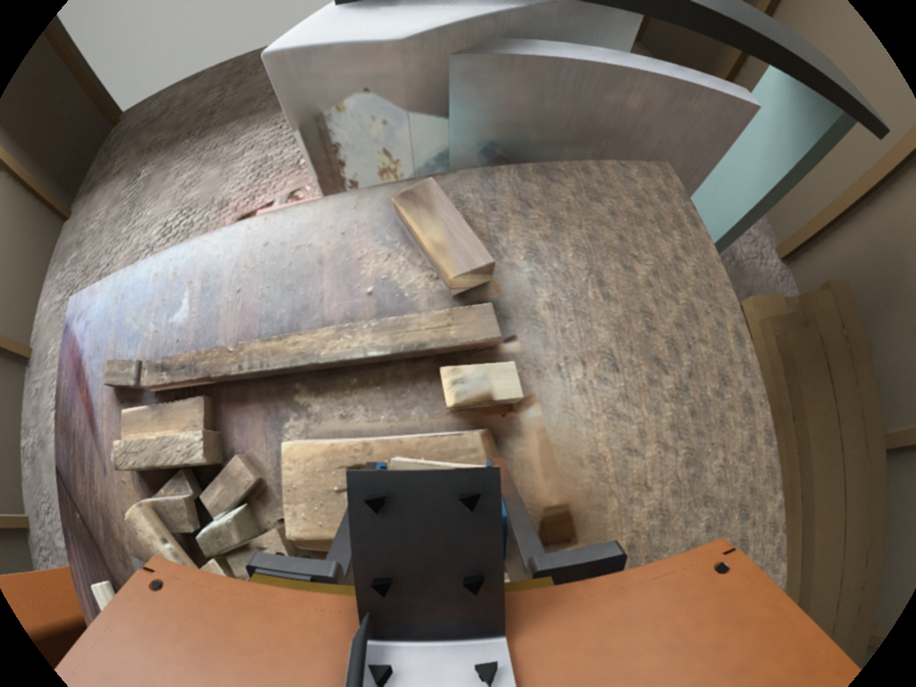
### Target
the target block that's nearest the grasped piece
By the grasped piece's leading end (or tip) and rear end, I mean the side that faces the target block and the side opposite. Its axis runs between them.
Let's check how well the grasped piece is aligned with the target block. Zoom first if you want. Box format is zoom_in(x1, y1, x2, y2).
zoom_in(170, 137, 720, 687)
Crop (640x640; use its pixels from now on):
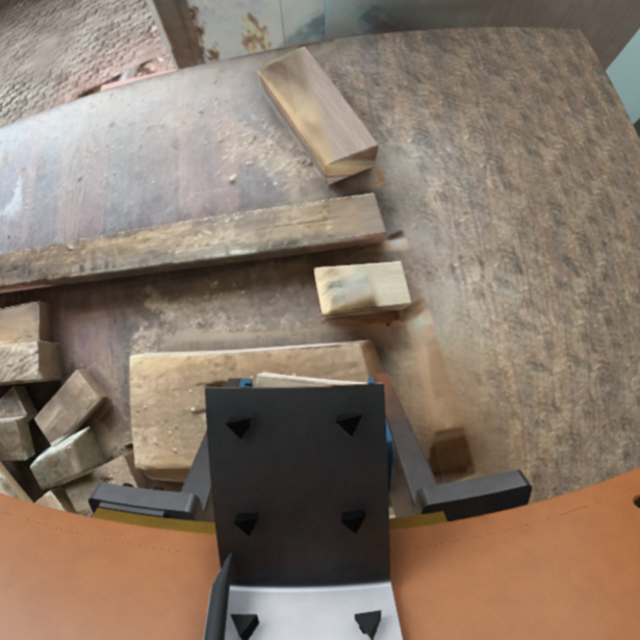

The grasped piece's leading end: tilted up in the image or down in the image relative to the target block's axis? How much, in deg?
0.8° up

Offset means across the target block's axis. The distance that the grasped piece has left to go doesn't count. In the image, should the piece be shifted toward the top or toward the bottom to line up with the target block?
Toward the bottom

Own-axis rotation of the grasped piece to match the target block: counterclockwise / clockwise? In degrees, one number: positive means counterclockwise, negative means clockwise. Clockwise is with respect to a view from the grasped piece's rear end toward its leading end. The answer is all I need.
10.9

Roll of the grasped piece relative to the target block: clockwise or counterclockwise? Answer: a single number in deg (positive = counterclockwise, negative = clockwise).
-10.9

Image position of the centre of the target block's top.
(250, 413)

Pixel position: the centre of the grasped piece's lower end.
(312, 407)

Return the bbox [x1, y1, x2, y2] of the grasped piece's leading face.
[256, 372, 368, 439]

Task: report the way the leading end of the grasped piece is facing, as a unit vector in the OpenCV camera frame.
[-0.03, 0.28, 0.96]

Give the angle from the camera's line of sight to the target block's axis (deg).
12.5

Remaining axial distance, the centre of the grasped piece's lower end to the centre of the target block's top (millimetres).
Hard to tell from nearly end-on: roughly 10 to 30 mm. A look from the side would help.

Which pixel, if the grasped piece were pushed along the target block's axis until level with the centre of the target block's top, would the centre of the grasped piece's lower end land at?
(313, 403)
